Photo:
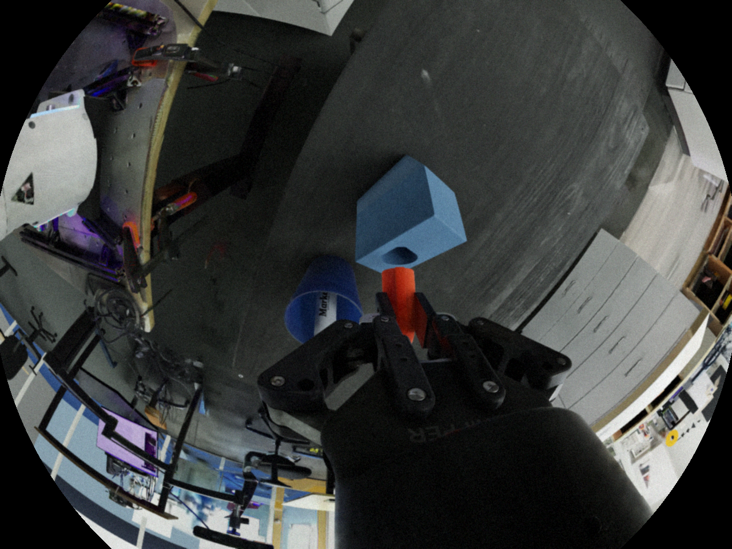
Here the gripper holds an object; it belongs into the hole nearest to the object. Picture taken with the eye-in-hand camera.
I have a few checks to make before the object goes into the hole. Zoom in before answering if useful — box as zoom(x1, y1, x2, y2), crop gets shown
zoom(320, 220, 450, 350)
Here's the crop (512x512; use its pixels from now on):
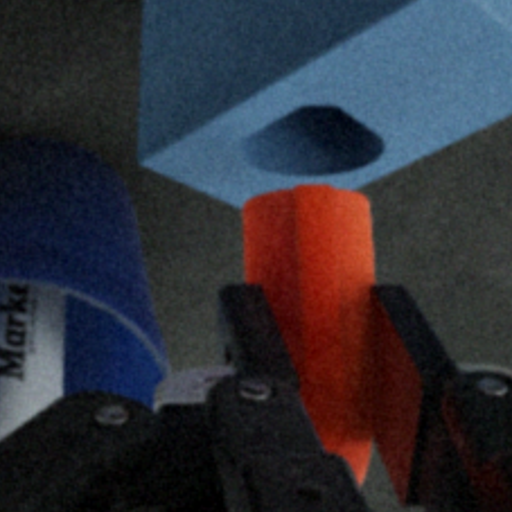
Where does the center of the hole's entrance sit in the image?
(312, 146)
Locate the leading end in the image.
(306, 202)
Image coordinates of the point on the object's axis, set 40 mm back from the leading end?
(317, 426)
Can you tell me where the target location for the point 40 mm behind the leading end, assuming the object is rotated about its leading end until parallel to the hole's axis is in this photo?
(315, 420)
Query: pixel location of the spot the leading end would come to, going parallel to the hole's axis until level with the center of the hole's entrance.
(302, 136)
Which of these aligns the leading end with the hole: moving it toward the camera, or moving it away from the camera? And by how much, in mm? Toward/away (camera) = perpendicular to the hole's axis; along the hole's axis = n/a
away, 4 mm
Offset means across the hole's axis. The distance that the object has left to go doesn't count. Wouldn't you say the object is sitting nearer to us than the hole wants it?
Yes
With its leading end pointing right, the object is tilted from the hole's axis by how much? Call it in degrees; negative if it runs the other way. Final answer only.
0
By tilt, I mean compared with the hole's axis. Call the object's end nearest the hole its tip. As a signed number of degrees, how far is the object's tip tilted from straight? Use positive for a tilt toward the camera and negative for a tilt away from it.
+7°
